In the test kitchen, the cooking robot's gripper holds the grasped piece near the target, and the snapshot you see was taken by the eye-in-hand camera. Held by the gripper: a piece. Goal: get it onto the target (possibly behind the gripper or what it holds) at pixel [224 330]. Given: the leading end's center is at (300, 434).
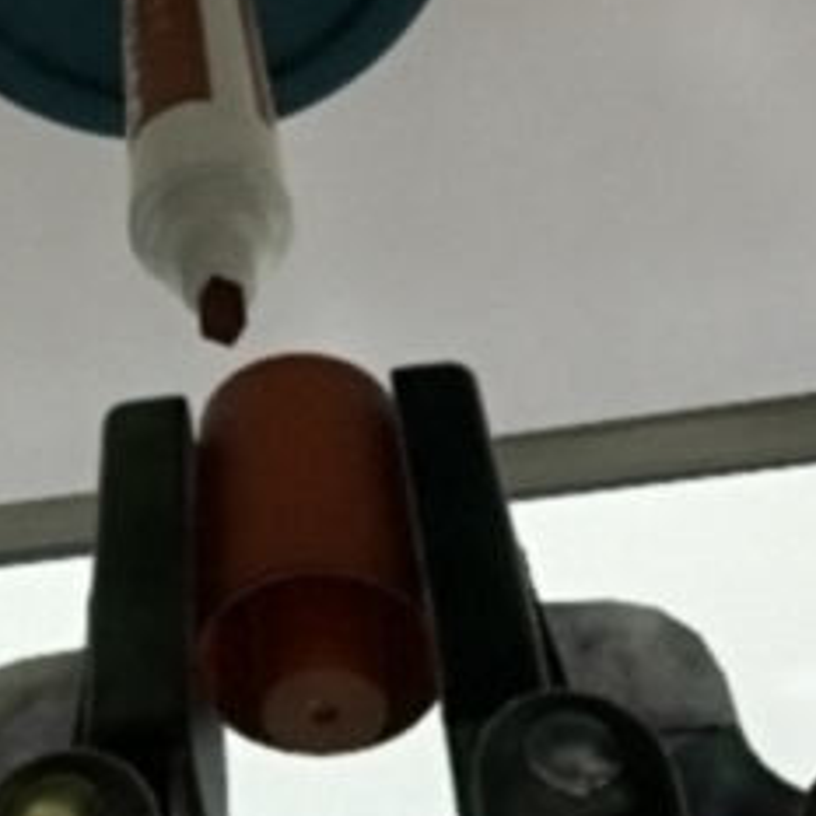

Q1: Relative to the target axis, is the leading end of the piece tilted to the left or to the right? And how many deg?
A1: 3° right
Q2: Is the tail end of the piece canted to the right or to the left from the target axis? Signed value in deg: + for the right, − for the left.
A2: -3
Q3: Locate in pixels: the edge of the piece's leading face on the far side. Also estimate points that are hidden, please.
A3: (310, 513)
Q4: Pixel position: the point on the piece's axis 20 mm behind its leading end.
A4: (314, 605)
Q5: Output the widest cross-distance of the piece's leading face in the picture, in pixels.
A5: 207
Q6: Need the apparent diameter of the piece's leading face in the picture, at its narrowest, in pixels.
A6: 163
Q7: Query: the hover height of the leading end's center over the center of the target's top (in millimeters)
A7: 15.9
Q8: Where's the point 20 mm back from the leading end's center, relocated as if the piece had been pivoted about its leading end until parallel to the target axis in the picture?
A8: (329, 608)
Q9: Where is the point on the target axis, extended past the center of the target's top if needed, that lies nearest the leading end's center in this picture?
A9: (237, 442)
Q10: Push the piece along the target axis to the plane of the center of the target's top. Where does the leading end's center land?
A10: (282, 322)
